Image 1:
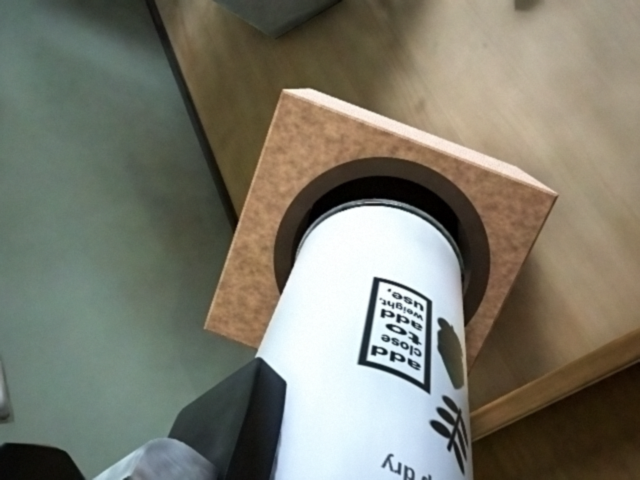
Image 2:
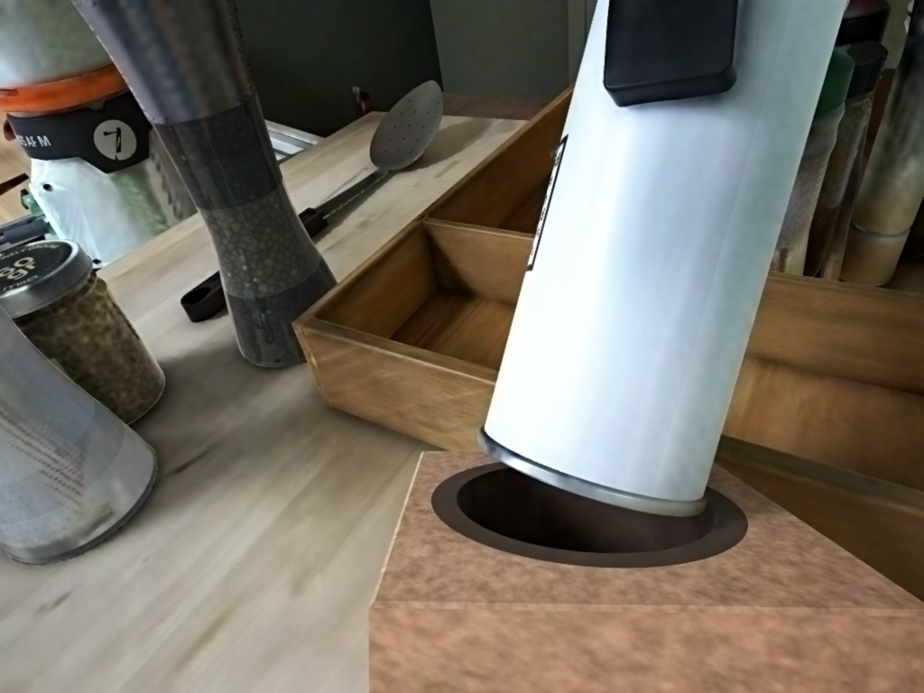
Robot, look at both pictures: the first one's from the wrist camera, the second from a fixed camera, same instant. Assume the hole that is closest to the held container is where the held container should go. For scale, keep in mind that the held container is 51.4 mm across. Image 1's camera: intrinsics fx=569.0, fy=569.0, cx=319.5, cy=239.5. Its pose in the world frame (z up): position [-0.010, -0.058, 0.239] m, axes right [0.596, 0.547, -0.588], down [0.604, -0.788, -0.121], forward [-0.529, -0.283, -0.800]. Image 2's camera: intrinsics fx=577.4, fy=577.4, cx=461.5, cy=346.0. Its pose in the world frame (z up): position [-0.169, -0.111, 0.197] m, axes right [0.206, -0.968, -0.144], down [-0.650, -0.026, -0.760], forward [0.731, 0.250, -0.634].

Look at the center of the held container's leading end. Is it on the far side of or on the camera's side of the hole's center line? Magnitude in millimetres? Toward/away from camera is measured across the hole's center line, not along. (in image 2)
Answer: 0.2 mm to the far side
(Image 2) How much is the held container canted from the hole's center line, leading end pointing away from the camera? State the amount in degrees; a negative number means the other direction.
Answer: -4
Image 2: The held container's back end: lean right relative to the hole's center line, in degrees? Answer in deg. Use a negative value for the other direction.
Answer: 14
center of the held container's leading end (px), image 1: [377, 274]
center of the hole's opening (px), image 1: [379, 265]
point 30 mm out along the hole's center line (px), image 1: [376, 298]
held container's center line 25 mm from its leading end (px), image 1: [369, 324]
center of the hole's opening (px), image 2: [581, 498]
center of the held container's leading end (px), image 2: [586, 468]
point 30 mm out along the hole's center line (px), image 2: [584, 368]
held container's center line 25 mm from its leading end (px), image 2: [615, 362]
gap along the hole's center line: 7.1 mm
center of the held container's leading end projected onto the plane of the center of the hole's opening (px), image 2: [585, 498]
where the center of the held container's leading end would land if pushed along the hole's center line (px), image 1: [378, 267]
